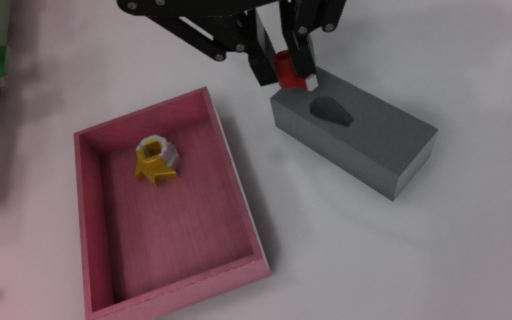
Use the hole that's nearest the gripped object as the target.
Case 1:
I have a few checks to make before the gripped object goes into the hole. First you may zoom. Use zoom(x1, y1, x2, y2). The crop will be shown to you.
zoom(260, 0, 440, 180)
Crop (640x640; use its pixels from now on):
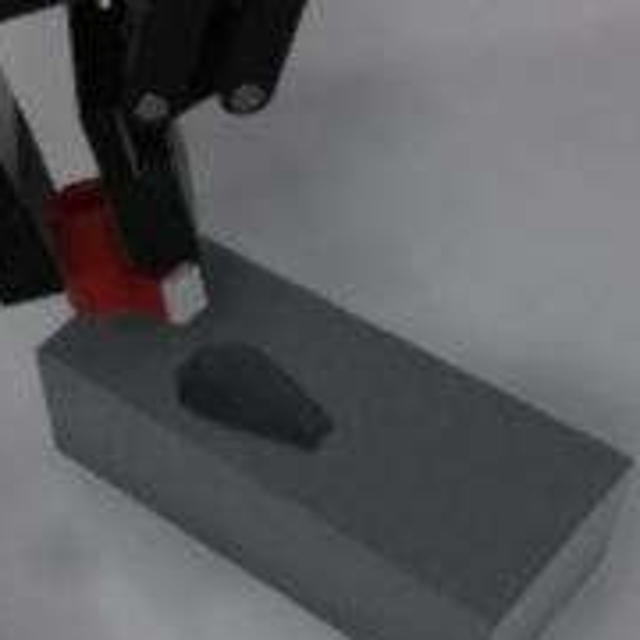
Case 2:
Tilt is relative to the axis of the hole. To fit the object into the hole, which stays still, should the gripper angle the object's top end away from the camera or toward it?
Angle the top end 16 degrees toward the camera.
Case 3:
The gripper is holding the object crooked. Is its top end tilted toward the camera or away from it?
away
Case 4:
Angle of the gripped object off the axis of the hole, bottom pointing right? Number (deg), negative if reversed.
9
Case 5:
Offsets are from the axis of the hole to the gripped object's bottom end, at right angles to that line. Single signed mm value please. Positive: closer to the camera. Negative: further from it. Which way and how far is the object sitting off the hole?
-11.6
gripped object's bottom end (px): (137, 298)
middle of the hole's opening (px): (254, 397)
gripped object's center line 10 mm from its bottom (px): (118, 234)
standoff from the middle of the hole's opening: 9.1 mm
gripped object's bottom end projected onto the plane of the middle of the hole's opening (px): (143, 342)
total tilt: 19 degrees
